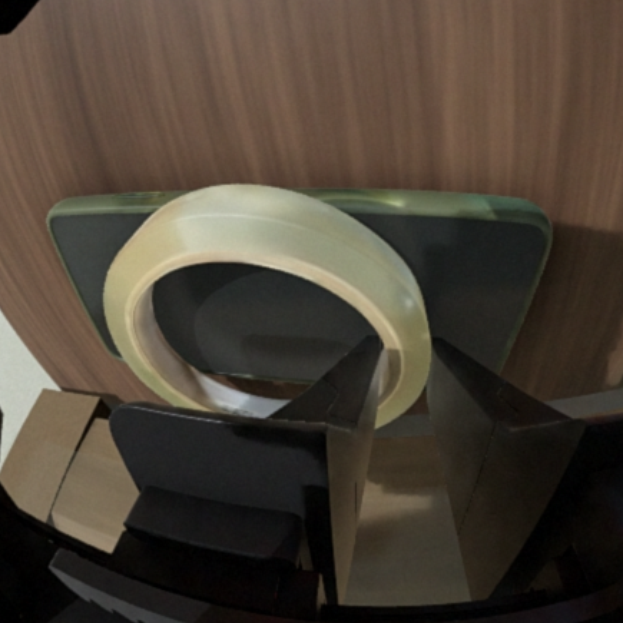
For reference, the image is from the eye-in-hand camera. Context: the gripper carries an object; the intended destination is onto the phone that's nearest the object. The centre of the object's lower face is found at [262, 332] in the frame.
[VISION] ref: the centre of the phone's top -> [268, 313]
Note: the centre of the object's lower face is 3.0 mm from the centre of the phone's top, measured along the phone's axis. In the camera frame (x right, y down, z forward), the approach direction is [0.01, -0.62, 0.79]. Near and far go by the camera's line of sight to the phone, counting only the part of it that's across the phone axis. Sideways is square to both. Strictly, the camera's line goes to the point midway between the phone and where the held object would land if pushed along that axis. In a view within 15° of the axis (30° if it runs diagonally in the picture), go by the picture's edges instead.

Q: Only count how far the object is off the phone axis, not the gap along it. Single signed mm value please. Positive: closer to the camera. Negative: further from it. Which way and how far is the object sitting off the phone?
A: -5.9

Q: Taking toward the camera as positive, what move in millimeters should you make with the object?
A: 5.9 mm

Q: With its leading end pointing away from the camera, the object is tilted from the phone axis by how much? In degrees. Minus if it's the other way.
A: -1
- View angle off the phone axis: 45°
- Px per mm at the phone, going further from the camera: 2.2
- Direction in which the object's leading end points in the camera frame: [0.00, -0.63, 0.78]
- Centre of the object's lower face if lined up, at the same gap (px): [265, 319]
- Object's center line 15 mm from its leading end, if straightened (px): [250, 368]
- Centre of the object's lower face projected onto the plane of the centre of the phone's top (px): [264, 325]
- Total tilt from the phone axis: 1°
